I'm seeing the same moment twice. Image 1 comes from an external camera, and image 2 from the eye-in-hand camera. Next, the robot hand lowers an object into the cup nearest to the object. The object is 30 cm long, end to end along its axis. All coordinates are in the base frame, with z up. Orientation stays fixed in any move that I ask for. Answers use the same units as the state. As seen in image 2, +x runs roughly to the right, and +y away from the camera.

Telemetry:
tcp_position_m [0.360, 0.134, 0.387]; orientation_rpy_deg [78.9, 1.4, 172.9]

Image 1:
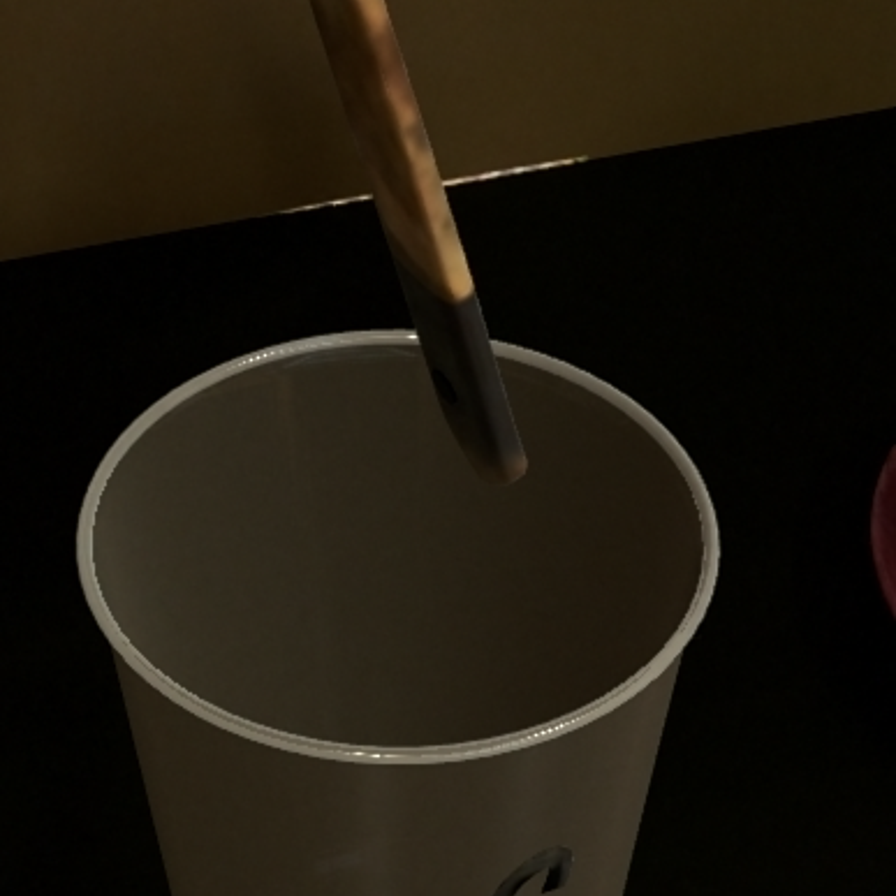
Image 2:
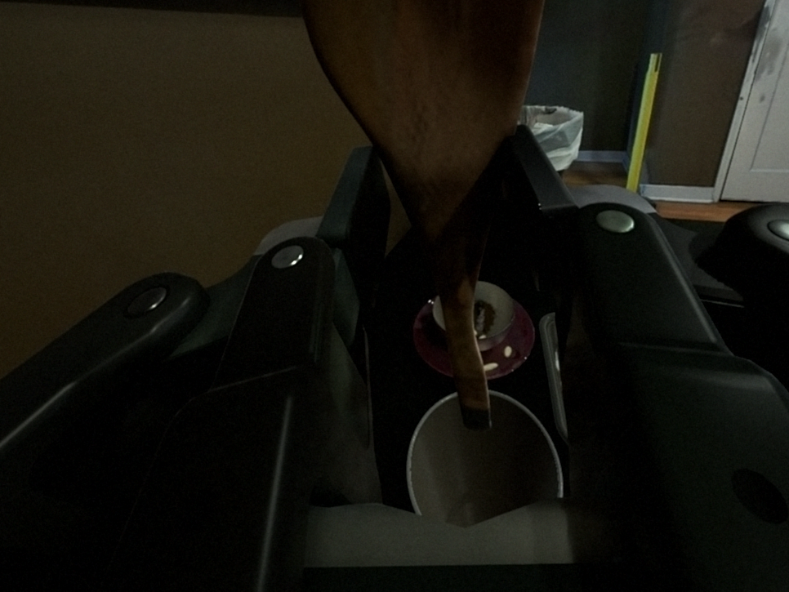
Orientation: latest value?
[78.9, 1.4, 172.9]
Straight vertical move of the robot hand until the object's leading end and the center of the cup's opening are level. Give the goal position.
[0.360, 0.134, 0.386]
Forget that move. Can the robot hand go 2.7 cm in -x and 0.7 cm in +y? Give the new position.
[0.333, 0.141, 0.387]
